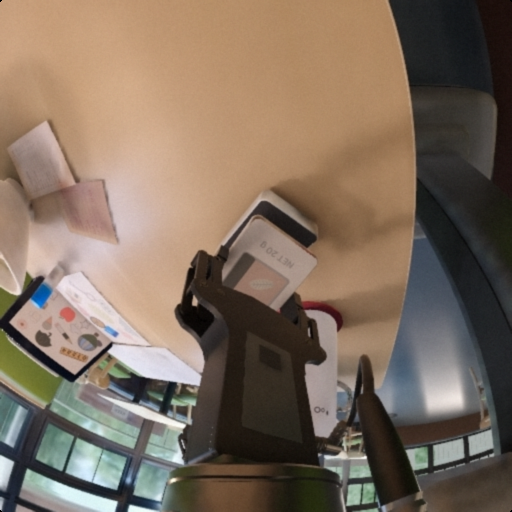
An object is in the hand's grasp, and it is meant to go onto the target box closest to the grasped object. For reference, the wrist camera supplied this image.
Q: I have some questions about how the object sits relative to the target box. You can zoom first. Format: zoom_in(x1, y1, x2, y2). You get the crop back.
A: zoom_in(180, 130, 400, 350)
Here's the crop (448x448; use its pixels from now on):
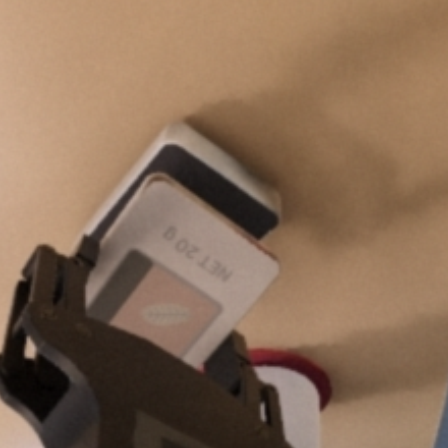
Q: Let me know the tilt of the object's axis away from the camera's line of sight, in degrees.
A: 25°
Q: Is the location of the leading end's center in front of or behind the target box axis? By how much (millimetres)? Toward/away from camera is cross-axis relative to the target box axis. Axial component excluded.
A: behind, 6 mm
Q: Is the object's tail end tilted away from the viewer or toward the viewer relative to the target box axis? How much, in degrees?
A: toward, 24°
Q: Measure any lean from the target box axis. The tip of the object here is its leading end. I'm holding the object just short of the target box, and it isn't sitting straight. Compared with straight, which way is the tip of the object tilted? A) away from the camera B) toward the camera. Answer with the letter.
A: A
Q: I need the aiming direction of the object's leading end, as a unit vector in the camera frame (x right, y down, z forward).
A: [-0.02, -0.35, 0.94]
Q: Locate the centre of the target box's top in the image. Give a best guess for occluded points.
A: (165, 244)
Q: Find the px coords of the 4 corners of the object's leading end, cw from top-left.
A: (154, 166), (281, 257), (151, 409), (31, 339)
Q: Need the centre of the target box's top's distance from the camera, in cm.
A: 21.8 cm
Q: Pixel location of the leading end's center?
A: (152, 301)
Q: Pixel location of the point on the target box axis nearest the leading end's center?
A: (155, 290)
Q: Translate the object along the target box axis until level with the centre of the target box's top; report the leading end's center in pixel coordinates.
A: (163, 254)
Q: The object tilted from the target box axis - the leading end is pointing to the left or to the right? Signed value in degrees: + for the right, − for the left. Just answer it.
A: -6
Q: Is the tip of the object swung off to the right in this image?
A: No.
